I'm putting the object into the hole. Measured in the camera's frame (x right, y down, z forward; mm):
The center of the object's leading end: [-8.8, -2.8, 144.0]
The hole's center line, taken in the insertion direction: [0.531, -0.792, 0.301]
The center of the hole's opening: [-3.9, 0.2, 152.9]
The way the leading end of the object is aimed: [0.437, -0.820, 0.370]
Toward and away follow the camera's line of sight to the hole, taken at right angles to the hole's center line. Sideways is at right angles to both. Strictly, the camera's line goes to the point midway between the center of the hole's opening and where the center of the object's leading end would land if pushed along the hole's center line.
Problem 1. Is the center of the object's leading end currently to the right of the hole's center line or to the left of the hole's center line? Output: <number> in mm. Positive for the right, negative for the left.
-6.1
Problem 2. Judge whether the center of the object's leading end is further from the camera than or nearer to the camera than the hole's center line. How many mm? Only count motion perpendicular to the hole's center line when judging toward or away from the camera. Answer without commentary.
nearer, 8.2 mm
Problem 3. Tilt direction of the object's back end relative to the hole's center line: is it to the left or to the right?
right
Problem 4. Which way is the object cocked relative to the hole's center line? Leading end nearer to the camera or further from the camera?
further
